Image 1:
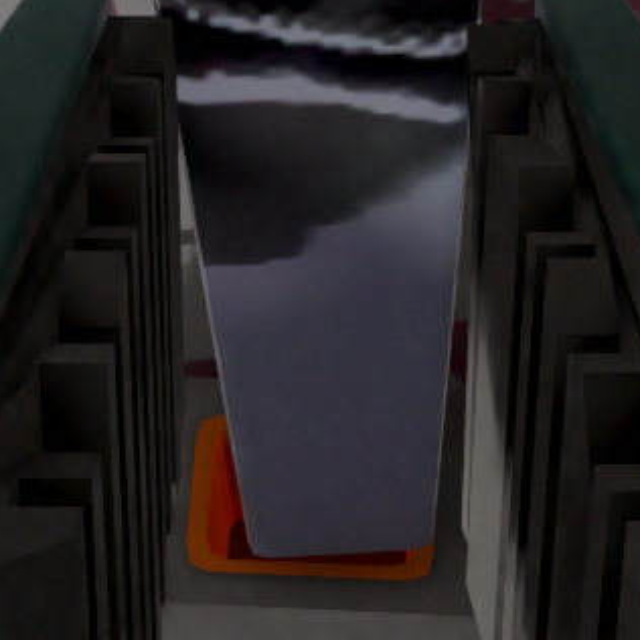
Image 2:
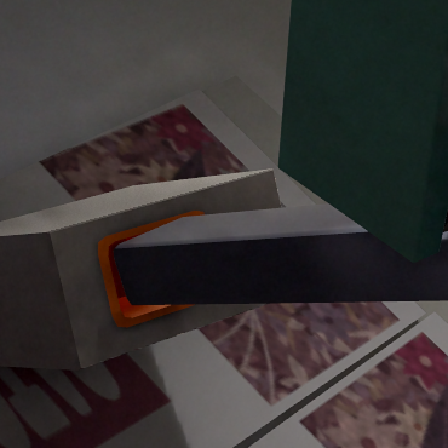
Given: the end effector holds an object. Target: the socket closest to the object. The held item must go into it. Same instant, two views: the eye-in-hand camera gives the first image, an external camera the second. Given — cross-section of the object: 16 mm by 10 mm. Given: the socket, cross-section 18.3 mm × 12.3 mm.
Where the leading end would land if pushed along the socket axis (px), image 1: [338, 514]
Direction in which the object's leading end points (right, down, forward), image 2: [-0.60, 0.06, 0.80]
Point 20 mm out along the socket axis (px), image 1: [307, 400]
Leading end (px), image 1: [338, 501]
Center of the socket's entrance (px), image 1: [312, 494]
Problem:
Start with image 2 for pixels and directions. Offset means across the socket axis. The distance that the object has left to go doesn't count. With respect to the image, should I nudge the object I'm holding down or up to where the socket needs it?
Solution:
down
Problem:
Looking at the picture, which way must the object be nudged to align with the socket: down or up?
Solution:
Down
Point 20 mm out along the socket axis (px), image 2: [237, 264]
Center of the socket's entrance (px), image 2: [161, 267]
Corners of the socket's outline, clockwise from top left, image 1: [215, 426], [414, 434], [414, 567], [204, 558]
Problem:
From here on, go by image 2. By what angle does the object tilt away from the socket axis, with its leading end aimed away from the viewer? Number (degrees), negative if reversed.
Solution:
-1
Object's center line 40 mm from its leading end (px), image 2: [325, 251]
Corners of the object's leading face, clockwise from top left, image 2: [107, 247], [187, 213], [205, 273], [127, 308]
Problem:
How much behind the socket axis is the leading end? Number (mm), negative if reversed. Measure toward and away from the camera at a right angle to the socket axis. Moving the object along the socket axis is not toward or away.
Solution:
-2.8
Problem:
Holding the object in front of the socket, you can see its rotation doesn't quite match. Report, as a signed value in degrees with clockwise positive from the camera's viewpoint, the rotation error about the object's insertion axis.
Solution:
-5 degrees
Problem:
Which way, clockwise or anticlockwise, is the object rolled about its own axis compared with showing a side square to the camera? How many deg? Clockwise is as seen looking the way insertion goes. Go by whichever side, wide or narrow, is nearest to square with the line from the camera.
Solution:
Anticlockwise, 17°
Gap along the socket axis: 3.1 mm
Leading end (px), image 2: [157, 260]
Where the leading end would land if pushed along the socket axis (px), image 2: [146, 261]
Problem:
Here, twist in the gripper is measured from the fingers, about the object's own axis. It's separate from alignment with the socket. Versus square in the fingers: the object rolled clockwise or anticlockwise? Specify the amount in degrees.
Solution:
Anticlockwise, 3°
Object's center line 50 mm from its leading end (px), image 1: [325, 200]
